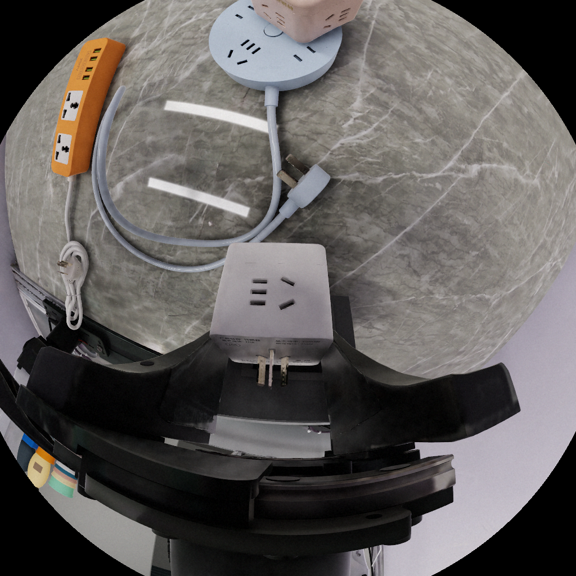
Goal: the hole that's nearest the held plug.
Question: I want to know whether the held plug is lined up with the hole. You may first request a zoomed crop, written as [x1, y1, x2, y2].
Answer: [190, 200, 400, 410]
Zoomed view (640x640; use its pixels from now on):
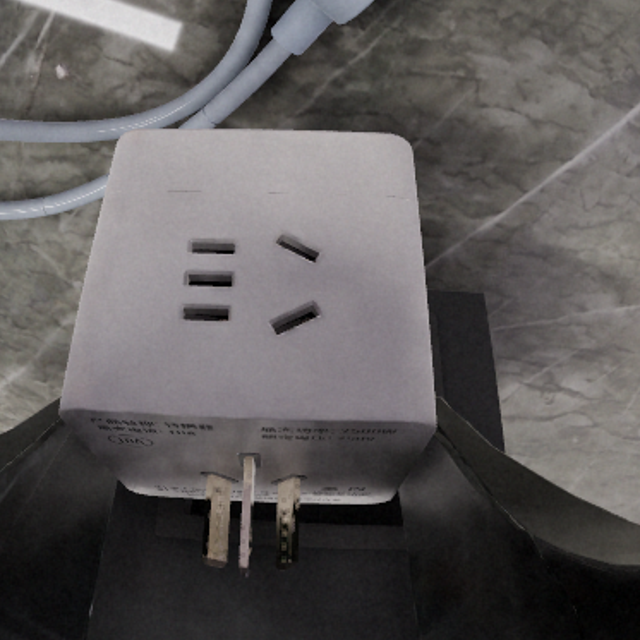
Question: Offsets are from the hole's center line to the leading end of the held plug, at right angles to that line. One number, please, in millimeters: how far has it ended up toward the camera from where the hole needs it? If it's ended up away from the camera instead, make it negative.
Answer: +1.3 mm
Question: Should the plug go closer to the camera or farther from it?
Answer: Farther
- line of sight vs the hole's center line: 26°
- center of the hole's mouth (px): (310, 415)
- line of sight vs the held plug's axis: 21°
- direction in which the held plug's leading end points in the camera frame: [-0.01, 0.52, 0.85]
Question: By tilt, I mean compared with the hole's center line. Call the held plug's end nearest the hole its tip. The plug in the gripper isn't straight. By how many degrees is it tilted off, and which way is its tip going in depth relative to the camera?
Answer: 7°, tip away from the camera
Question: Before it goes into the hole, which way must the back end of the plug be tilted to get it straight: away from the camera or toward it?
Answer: The back end must be tilted 7° away from the camera.
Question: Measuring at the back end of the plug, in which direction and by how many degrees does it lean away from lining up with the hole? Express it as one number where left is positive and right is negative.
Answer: +3°
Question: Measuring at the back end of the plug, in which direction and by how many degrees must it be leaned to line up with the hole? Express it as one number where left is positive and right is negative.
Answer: -3°
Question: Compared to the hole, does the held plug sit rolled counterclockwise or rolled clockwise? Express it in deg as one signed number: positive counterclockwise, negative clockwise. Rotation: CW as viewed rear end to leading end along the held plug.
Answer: 1
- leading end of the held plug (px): (264, 386)
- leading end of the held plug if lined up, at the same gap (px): (316, 387)
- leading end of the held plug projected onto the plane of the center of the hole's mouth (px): (263, 414)
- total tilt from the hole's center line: 7°
